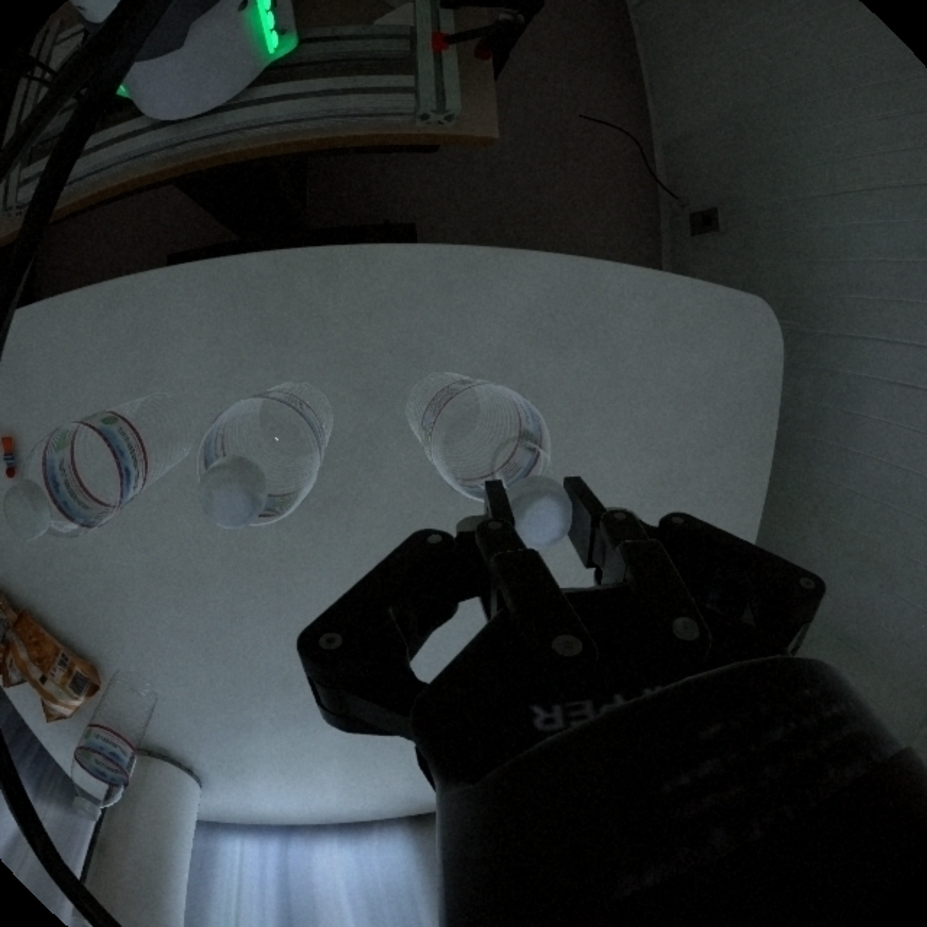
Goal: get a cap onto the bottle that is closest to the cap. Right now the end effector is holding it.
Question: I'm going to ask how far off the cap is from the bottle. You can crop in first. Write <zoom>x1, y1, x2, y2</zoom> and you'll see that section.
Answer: <zoom>450, 420, 600, 570</zoom>
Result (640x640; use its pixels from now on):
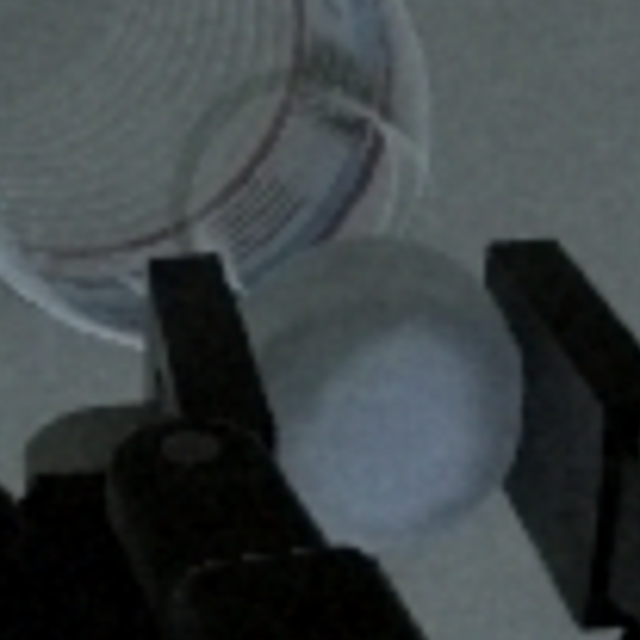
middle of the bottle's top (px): (336, 224)
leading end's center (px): (359, 371)
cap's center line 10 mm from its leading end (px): (380, 420)
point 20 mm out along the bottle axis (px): (423, 290)
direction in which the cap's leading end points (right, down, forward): [-0.03, -0.35, 0.94]
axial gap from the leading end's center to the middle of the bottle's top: 11.7 mm
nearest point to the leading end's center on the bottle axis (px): (384, 261)
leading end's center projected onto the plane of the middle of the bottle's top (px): (313, 329)

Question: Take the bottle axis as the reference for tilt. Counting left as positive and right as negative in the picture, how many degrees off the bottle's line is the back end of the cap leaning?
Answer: 13°

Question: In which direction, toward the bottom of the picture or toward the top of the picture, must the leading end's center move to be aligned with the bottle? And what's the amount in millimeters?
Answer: up, 10.8 mm

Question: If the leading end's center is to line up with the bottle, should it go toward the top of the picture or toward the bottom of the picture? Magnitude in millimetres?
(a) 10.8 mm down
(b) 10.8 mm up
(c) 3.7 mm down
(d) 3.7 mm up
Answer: b

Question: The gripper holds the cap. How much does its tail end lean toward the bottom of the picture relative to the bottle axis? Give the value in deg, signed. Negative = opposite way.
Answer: +4

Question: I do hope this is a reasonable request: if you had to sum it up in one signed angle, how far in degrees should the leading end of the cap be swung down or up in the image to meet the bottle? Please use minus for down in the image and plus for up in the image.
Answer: -4°
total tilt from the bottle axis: 13°
